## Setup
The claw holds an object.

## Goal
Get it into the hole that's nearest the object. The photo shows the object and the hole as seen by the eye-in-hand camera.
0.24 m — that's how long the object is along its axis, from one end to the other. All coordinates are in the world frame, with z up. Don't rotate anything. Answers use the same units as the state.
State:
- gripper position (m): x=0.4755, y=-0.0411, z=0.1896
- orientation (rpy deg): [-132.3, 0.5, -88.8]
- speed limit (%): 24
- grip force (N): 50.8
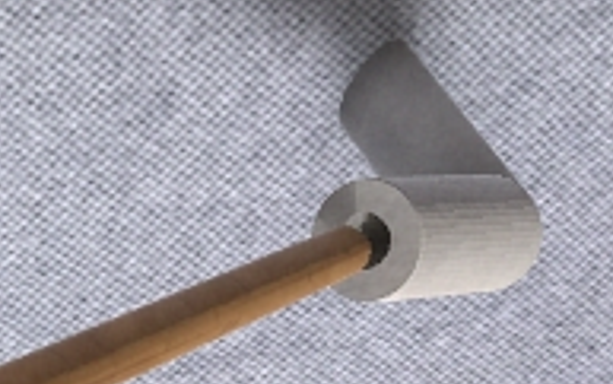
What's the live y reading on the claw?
-0.0411 m
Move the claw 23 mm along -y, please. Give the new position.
x=0.4755, y=-0.0641, z=0.1896
